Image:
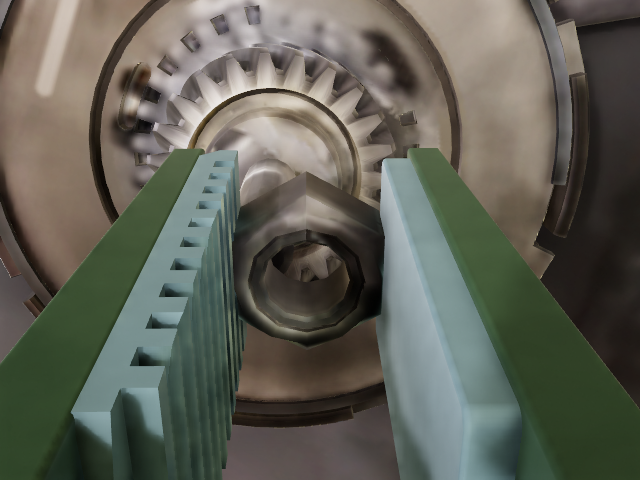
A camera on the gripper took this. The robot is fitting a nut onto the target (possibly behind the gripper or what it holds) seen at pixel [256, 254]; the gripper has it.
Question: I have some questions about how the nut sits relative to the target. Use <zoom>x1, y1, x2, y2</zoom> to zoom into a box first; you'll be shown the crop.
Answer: <zoom>150, 140, 430, 420</zoom>
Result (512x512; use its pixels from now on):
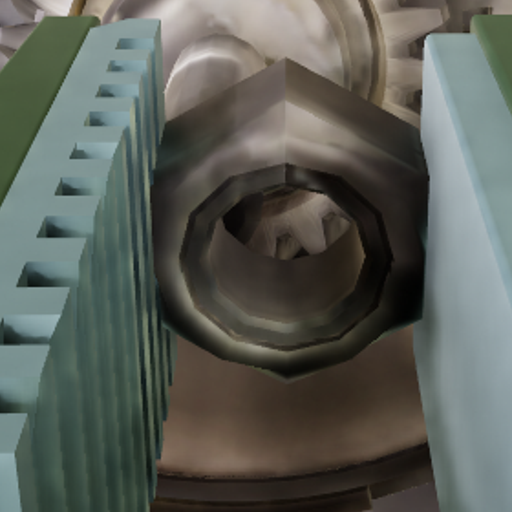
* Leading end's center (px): (286, 197)
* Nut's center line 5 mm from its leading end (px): (286, 233)
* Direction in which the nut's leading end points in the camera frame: [-0.01, -0.44, 0.90]
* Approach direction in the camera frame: [-0.02, -0.32, 0.95]
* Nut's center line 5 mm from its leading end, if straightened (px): (287, 224)
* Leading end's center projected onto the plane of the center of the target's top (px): (286, 182)
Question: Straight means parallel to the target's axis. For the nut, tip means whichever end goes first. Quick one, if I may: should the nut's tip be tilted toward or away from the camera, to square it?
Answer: Away
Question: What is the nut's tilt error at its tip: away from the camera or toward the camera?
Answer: The tip is off by 7° toward the camera.
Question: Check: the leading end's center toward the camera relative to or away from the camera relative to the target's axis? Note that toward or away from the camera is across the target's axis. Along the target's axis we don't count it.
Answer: Toward
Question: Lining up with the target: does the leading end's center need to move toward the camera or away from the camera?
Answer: Away
